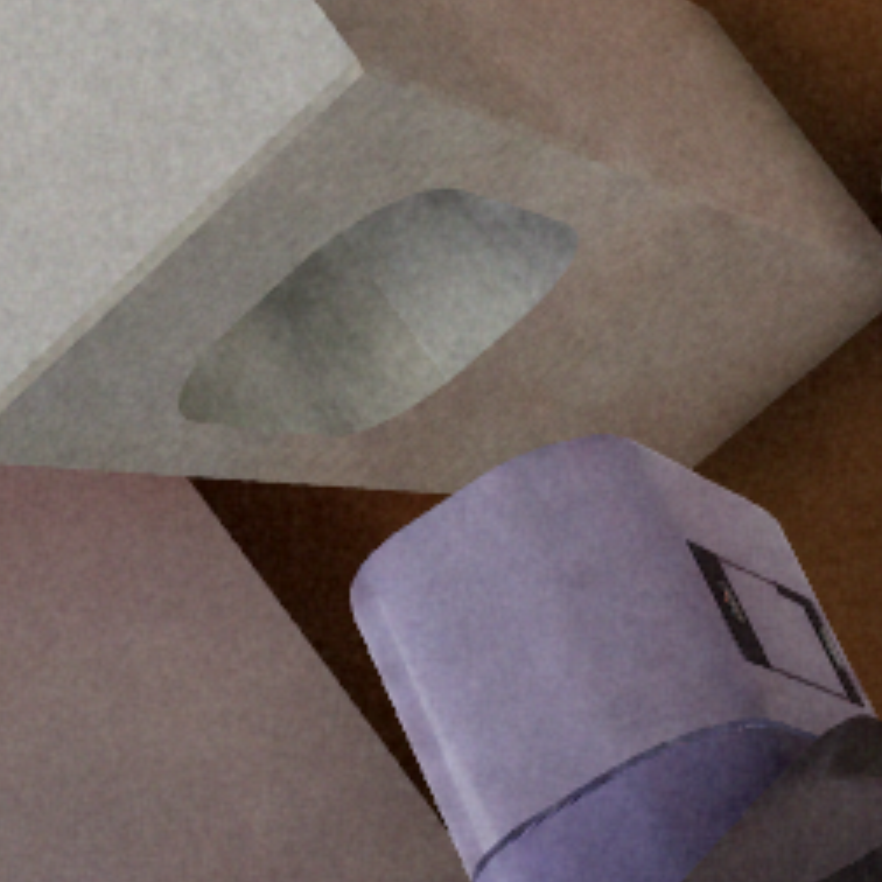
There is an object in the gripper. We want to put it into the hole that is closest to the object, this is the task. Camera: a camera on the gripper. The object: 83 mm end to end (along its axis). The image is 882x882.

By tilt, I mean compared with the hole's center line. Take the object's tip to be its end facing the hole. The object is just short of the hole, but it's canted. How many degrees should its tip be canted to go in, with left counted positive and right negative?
+9.8°
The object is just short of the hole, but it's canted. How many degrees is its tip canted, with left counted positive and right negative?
-9.8°
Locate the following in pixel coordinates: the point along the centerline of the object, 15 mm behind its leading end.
[664, 756]
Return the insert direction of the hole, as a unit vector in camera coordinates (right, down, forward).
[-0.57, -0.80, 0.18]
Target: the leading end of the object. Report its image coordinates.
[568, 556]
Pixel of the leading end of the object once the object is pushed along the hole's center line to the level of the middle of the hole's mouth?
[395, 317]
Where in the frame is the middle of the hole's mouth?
[389, 320]
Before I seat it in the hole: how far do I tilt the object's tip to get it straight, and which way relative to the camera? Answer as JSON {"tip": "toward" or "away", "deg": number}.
{"tip": "toward", "deg": 10.2}
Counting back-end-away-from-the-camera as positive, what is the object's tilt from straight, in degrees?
-10.2 degrees
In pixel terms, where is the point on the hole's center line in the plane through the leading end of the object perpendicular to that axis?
[563, 559]
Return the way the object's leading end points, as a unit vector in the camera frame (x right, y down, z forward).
[-0.38, -0.86, 0.33]
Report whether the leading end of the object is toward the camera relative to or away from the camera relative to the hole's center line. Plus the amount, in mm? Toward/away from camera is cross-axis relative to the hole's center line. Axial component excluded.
Away, 0.1 mm
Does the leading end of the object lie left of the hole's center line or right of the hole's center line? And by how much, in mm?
Right, 0.4 mm
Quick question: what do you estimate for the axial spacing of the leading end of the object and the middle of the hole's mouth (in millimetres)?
19.7 mm
